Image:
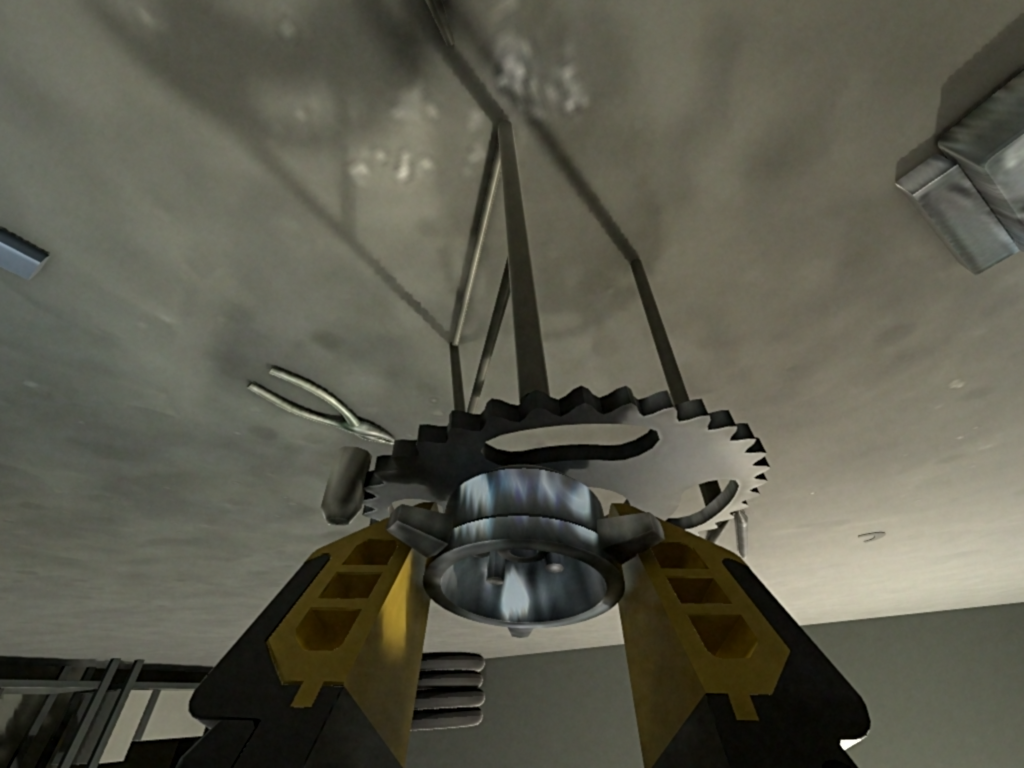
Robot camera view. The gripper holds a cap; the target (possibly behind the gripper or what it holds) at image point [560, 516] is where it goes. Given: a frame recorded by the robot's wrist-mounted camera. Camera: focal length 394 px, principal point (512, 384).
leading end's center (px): (524, 502)
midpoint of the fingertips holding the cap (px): (523, 512)
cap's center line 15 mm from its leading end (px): (523, 544)
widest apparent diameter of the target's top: 407 px
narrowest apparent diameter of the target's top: 161 px
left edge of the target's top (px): (374, 532)
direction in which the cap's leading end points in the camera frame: [0.04, -0.64, 0.77]
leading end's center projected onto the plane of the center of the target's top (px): (522, 483)
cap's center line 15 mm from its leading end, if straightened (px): (527, 548)
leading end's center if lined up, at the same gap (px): (562, 533)
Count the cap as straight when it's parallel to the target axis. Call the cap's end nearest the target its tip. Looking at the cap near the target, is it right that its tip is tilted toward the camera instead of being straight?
No
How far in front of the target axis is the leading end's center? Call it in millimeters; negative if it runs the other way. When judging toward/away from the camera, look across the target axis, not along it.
34.8
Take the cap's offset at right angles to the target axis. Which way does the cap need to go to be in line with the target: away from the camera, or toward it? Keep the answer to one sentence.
It needs to go away from the camera.
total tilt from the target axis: 12 degrees
